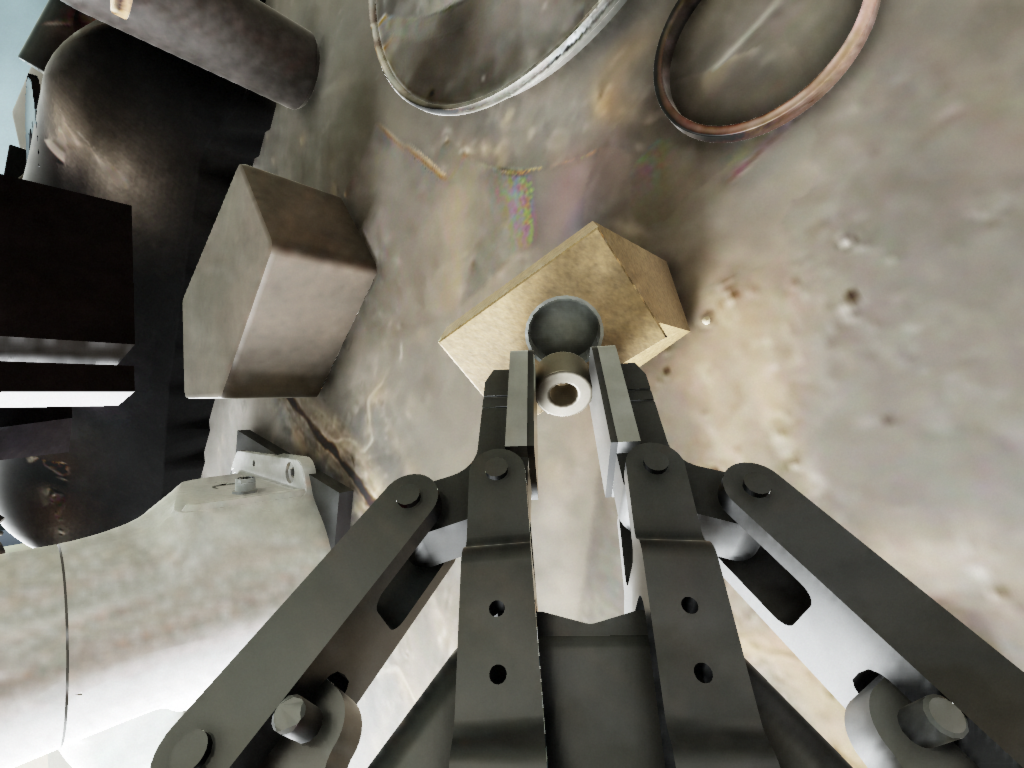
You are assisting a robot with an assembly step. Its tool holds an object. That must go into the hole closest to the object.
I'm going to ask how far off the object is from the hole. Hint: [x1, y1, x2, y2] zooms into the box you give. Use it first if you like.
[460, 250, 680, 470]
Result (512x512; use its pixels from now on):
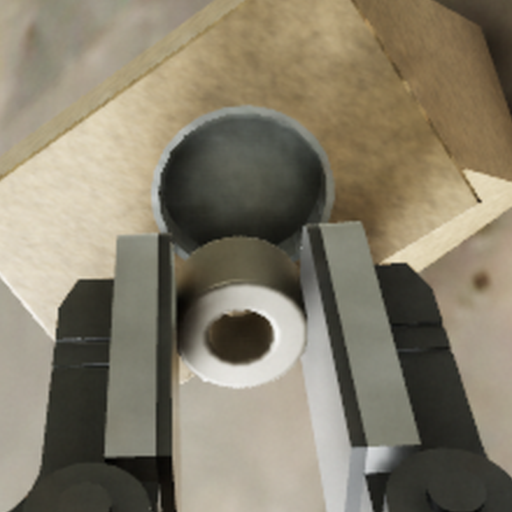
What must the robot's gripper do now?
Tilt the object's back end 10° closer to the camera, pivoting on its leading end. Move the object 1.9 mm right and 11.9 mm closer to the camera. Then slide it straight in.
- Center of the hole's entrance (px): [242, 195]
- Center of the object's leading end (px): [236, 288]
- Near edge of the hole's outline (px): [234, 113]
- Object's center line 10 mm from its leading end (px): [241, 334]
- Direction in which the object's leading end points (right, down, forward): [0.03, -0.59, 0.81]
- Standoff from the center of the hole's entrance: 2.9 mm
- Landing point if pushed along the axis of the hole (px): [235, 280]
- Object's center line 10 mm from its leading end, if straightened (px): [239, 322]
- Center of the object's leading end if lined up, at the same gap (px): [243, 203]
